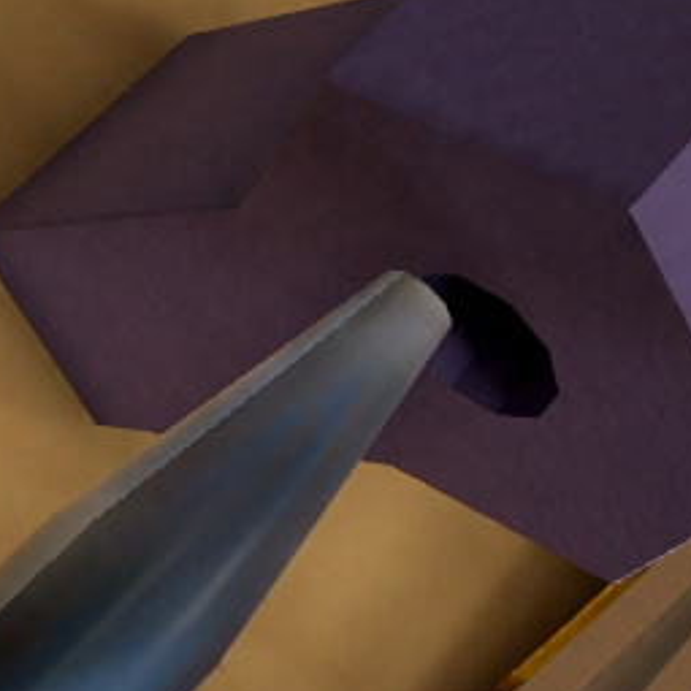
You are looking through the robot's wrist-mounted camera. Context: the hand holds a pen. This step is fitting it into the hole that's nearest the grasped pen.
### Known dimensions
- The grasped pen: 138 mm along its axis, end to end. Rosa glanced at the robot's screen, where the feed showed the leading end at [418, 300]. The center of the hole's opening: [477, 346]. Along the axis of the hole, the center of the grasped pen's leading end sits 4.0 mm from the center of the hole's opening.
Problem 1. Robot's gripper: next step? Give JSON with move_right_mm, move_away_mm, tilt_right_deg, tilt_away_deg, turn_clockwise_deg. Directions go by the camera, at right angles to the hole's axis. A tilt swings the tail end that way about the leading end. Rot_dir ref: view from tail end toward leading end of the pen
{"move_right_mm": 3.6, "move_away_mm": 5.8, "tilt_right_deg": 0, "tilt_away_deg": -8, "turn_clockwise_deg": 0}
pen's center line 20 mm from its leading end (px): [129, 607]
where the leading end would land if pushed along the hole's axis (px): [467, 247]
